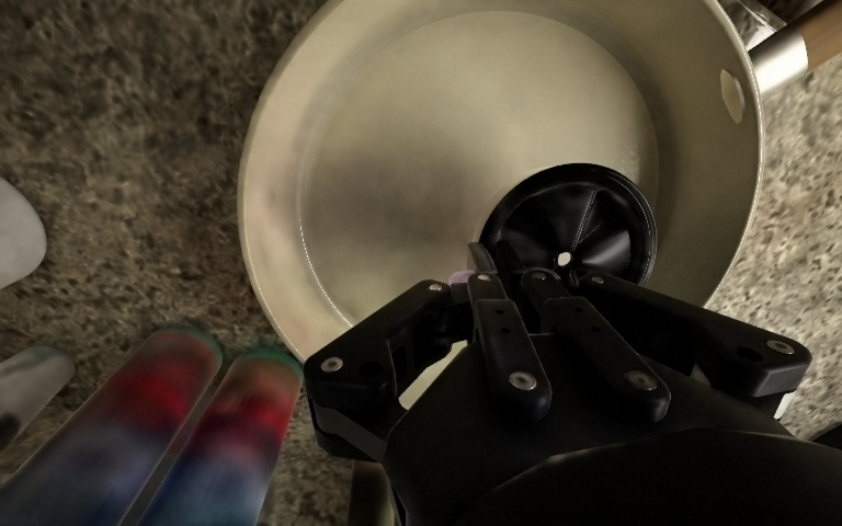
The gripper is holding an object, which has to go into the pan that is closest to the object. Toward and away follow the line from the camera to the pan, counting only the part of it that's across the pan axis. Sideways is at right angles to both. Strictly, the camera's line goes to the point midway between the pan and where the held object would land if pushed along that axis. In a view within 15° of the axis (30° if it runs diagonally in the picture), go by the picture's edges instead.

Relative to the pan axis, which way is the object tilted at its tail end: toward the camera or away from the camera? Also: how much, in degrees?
toward, 4 degrees
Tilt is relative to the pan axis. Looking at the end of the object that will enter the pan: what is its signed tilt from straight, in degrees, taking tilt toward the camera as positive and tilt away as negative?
-4°
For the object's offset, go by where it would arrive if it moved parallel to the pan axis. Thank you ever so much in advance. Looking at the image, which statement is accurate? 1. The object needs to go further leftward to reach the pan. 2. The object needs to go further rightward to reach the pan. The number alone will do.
1
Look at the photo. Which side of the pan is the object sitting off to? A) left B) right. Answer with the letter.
B
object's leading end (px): [547, 247]
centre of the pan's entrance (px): [503, 251]
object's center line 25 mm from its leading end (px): [566, 263]
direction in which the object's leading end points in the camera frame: [-0.03, -0.36, 0.93]
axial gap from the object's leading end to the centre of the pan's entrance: 3.5 mm
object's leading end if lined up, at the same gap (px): [504, 254]
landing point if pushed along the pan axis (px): [545, 244]
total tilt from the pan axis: 5 degrees
